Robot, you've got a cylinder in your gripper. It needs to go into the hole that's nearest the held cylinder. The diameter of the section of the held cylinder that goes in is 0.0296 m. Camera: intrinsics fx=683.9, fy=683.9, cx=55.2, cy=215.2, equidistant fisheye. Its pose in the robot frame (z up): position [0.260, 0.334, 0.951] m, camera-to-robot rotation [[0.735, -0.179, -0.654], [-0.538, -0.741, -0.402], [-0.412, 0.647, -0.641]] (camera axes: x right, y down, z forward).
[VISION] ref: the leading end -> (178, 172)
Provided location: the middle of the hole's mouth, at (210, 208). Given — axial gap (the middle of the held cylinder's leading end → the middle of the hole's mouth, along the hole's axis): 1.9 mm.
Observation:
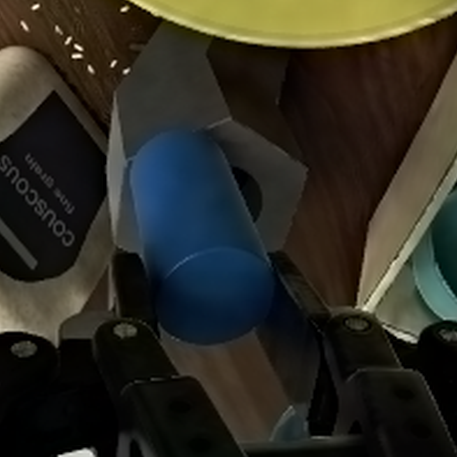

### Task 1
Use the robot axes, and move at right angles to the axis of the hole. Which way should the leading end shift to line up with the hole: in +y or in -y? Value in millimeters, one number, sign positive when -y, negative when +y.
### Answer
19
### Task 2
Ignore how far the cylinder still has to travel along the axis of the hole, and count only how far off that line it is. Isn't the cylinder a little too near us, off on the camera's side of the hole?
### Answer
Yes
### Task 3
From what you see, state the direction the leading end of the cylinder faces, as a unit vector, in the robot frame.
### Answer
[-0.45, 0.07, -0.89]
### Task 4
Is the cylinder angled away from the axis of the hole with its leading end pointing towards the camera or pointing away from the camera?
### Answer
away
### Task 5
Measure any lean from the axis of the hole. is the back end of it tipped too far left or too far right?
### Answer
right
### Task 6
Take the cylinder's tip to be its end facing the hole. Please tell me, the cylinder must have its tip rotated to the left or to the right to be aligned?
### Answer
To the right.
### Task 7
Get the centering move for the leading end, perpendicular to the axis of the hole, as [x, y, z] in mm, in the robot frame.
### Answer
[0.6, -19.4, -3.9]
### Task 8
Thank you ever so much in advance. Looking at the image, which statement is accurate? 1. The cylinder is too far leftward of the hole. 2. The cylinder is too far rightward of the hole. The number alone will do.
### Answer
1
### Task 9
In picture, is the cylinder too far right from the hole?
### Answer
No
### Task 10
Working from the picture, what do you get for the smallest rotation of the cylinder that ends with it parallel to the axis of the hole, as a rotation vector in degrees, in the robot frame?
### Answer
[5, -3, -3]
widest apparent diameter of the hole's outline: 107 px
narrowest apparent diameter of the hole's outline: 81 px
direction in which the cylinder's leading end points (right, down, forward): [0.00, -0.54, 0.84]
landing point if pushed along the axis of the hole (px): (177, 169)
